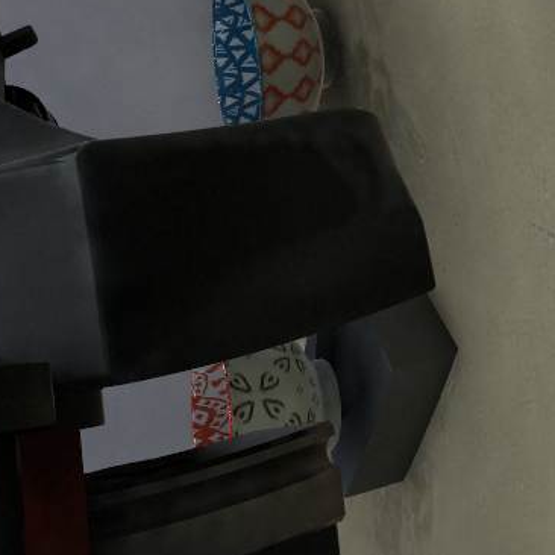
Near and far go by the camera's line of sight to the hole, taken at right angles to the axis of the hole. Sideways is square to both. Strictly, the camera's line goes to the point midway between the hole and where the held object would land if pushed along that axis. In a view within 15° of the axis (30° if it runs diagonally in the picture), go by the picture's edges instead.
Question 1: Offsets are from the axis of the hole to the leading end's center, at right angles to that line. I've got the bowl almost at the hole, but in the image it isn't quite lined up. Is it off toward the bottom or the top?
bottom

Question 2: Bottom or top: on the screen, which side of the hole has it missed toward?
bottom

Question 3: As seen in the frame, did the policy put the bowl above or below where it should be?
Below

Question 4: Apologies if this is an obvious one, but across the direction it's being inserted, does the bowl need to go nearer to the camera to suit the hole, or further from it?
further

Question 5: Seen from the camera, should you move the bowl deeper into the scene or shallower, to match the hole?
Deeper
